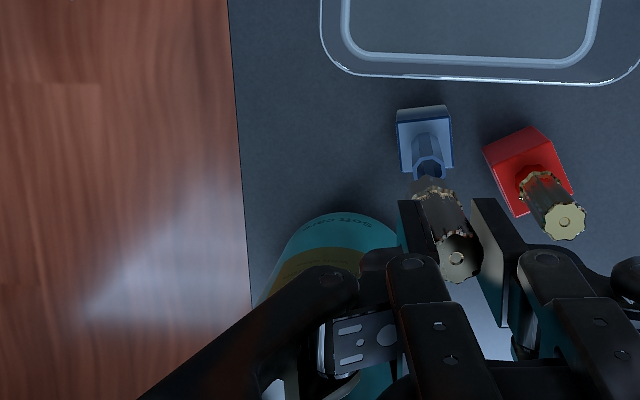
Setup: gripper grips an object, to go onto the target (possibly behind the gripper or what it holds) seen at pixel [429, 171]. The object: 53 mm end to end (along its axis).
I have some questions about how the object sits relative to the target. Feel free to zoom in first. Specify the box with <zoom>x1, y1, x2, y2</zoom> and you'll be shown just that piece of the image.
<zoom>360, 150, 500, 290</zoom>
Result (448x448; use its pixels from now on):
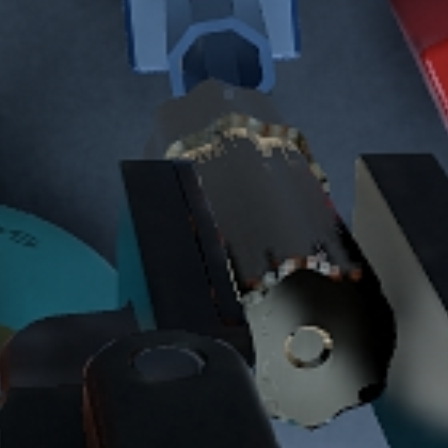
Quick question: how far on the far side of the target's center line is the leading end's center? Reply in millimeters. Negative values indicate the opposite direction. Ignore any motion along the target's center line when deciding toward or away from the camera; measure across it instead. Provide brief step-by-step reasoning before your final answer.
Leading end at (216, 149), target at (220, 69)
Gap along the axis ≈ 21.4 mm
Pushed straight on, it lands at (210, 99)
Its miss has a component of 27.9 px farther from the camera
Scale that way ≈ 7.83 px/mm
Offset = 27.9 / 7.83 = 3.6 mm
So: 3.6
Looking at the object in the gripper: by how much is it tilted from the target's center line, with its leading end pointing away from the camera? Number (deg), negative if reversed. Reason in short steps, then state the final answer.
If it were straight, the object would be seen about 17° from end-on
It's seen about 20° from end-on
Its back end leans 20 - 17 = 3° farther from the camera, so its leading end points closer to the camera
So: -3
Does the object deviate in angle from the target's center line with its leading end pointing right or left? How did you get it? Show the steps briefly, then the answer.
Leading end at (216, 149)
50 mm back along its center line: (300, 332)
If it were straight, that would be at (237, 318)
The difference has a component of 61.6 px right
At about 11.74 px/mm, that's 61.6 / 11.74 = 5.2 mm
Its back end leans asin(5.2 / 50) = 6° that way, so its leading end points left
So: left
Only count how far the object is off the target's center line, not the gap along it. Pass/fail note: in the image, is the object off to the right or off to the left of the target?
Off to the left
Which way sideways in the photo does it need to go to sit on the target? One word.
right
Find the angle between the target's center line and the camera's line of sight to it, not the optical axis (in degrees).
15
